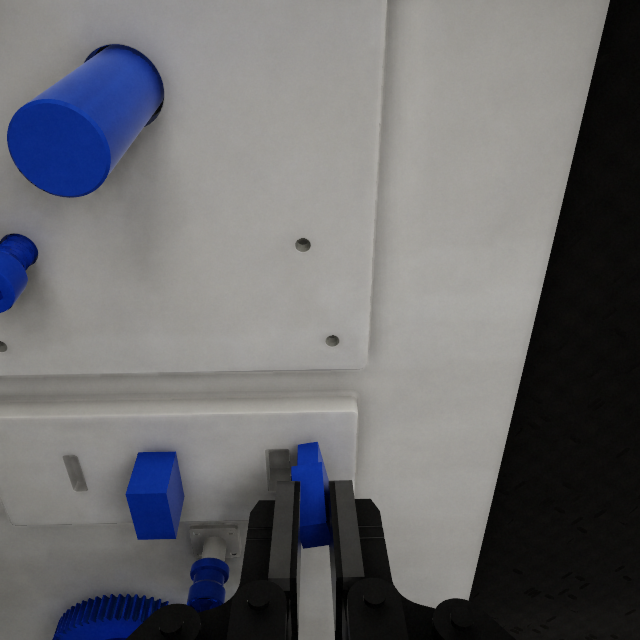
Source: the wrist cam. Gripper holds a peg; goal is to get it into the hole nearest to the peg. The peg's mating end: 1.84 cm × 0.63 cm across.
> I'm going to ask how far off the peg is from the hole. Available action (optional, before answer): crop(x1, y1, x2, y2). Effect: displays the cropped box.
crop(220, 390, 410, 580)
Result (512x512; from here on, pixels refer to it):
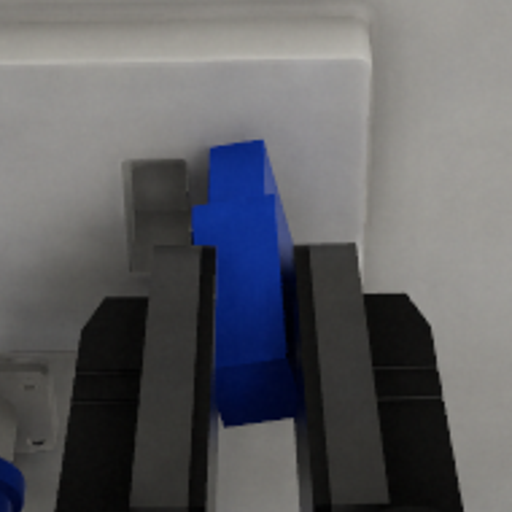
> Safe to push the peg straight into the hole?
No. Turn the peg 11° clockwise, as seen from its rear end. Move the peg 11 mm to the left and 5 mm away from the viewer. Then guide it straight in.
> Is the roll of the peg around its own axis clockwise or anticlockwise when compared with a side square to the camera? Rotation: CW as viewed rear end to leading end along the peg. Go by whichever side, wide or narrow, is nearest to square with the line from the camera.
anticlockwise
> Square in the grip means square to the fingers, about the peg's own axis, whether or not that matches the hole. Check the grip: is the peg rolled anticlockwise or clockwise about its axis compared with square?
anticlockwise
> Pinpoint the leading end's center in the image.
(252, 198)
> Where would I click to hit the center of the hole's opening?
(157, 219)
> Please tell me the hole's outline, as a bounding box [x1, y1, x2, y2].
[121, 160, 191, 274]
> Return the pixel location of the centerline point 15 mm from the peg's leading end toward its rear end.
(253, 302)
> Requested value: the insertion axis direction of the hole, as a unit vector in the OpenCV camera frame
[-0.03, -0.56, 0.83]
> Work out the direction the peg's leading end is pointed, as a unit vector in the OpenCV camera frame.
[-0.02, -0.55, 0.83]
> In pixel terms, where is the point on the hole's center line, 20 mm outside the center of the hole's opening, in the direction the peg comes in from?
(151, 359)
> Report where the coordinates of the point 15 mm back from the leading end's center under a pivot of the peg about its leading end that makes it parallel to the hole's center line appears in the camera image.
(255, 302)
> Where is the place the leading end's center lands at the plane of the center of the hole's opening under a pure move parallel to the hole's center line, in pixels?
(252, 187)
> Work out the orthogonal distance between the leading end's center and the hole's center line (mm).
12
